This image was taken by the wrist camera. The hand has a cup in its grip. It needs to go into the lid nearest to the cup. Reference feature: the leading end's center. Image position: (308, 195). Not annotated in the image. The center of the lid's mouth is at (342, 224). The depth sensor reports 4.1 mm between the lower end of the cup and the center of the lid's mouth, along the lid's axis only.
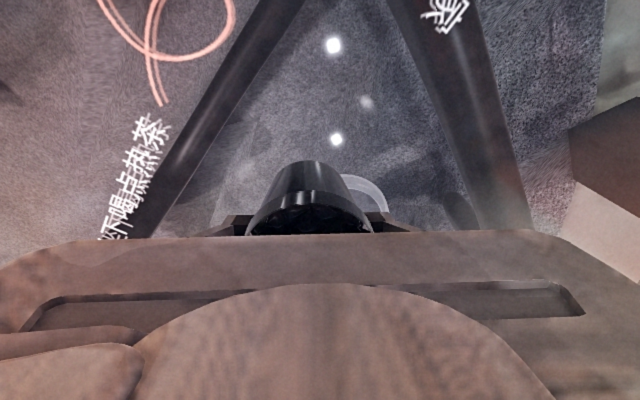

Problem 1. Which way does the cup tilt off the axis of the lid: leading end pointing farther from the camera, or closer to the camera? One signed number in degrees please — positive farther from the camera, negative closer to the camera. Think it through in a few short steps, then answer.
Leading end at (308, 195)
30 mm back along its center line: (308, 220)
If it were straight, that would be at (308, 220)
The difference has a component of 0.6 px closer to the camera
At about 1.44 px/mm, that's 0.6 / 1.44 = 0.4 mm
Its rear end leans asin(0.4 / 30) = 1° that way, so its leading end points farther from the camera
Answer: 1
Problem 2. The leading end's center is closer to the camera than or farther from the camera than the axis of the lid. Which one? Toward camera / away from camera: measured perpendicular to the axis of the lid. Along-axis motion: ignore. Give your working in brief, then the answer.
Leading end at (308, 195), lid at (342, 224)
Gap along the axis ≈ 4.1 mm
Pushed straight in, it lands at (308, 192)
Its miss has a component of 35.7 px closer to the camera
Scale that way ≈ 1.21 px/mm
Offset = 35.7 / 1.21 = 29.5 mm
Answer: Closer
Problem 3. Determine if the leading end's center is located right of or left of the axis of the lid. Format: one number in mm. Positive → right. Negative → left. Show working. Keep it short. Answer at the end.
Leading end at (308, 195), lid at (342, 224)
Gap along the axis ≈ 4.1 mm
Pushed straight in, it lands at (308, 192)
Its miss has a component of 31.2 px left
Scale that way ≈ 1.43 px/mm
Offset = 31.2 / 1.43 = 21.8 mm
Answer: -21.8
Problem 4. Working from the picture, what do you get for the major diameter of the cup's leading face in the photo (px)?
76
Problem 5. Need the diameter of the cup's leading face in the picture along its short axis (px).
67
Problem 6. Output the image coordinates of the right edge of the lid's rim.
(384, 221)
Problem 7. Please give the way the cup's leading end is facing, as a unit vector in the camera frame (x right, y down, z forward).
[-0.05, -0.49, 0.87]
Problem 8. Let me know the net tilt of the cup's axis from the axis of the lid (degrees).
1
